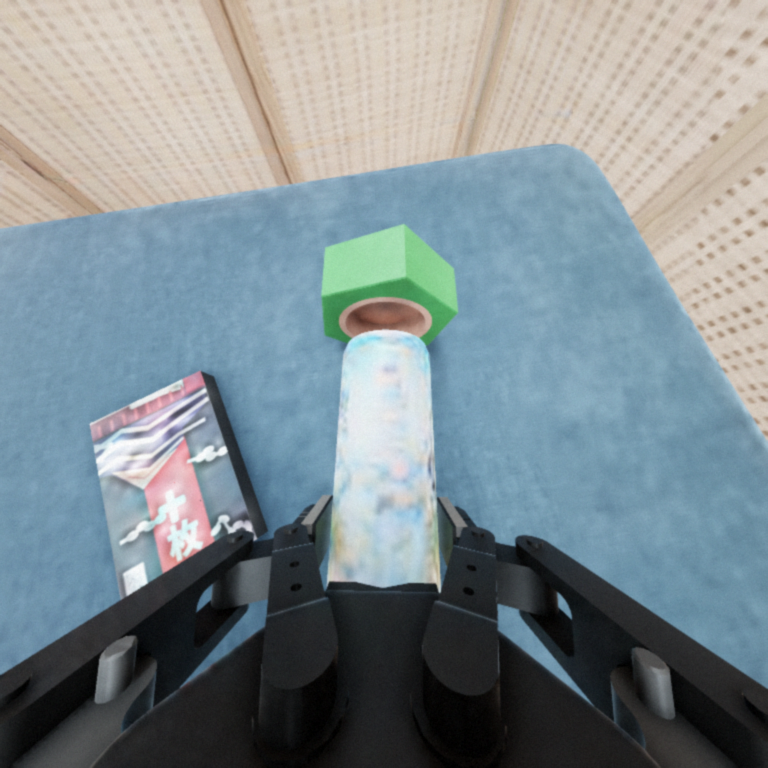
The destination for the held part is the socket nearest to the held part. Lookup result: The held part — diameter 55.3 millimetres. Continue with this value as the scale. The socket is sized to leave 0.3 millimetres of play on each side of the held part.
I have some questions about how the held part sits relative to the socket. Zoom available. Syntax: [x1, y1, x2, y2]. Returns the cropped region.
[130, 240, 550, 660]
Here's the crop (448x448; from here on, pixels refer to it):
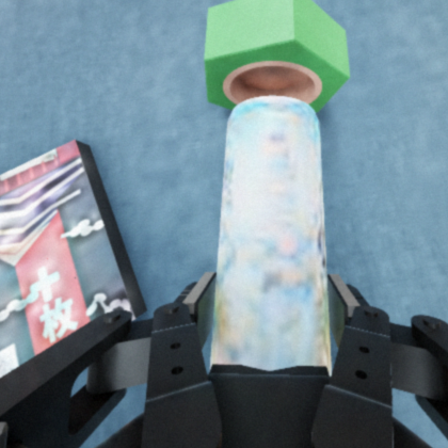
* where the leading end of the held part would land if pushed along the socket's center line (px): (273, 86)

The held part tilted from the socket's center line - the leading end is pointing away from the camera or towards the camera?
away

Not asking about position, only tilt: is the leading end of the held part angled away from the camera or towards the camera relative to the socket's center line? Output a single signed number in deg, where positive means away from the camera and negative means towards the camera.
+1.8
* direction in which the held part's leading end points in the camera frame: [0.01, -0.96, 0.30]
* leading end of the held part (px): (273, 116)

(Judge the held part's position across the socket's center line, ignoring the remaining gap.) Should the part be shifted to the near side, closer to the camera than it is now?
No
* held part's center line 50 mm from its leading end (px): (272, 198)
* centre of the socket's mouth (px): (272, 91)
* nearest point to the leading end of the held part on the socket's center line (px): (272, 120)
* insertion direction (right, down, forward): [0.00, -0.96, 0.27]
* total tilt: 2.1 degrees
